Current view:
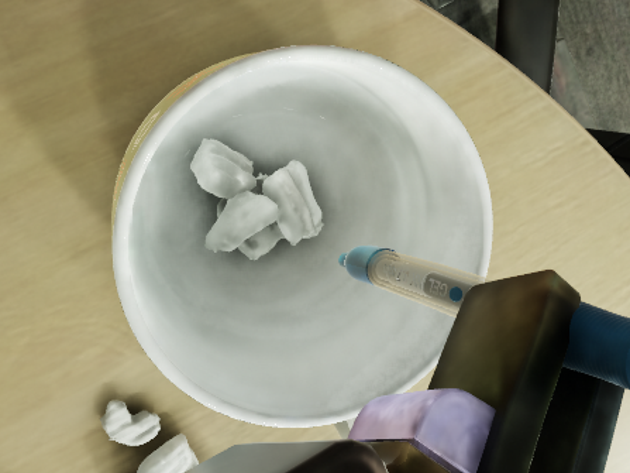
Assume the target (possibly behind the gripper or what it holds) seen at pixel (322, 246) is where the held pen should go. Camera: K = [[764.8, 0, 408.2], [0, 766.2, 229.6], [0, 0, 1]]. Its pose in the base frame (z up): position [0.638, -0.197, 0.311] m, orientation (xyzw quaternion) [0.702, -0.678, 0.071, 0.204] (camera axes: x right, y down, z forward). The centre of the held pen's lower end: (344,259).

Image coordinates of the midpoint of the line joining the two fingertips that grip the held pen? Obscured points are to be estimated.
(551,314)
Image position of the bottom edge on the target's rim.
(326,417)
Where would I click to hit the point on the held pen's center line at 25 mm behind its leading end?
(378,270)
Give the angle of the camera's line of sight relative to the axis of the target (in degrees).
20°
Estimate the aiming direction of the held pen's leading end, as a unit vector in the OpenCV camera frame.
[-0.43, -0.09, 0.90]
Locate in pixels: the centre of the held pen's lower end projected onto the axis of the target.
(334,255)
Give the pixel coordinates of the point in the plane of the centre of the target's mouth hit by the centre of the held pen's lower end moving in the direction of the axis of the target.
(331,249)
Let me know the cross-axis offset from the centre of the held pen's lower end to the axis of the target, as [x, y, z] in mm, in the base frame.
[1.1, 2.9, 0.0]
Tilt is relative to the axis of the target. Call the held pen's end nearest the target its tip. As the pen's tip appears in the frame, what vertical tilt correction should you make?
Tip tilted up
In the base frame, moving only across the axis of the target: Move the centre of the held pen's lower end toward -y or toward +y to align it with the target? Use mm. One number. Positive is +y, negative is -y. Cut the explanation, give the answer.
2.9
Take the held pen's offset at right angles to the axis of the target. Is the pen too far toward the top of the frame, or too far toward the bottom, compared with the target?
Too far toward the bottom
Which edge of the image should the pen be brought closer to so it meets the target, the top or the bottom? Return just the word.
top
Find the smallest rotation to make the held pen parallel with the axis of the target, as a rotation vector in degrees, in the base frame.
[-3, -6, 0]
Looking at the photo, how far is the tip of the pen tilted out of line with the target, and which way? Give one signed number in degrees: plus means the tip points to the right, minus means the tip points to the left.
-4°
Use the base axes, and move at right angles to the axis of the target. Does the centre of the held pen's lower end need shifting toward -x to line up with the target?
No
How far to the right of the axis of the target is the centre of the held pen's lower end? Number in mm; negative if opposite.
2.8
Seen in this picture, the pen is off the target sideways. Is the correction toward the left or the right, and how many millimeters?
Toward the left, 2.8 mm
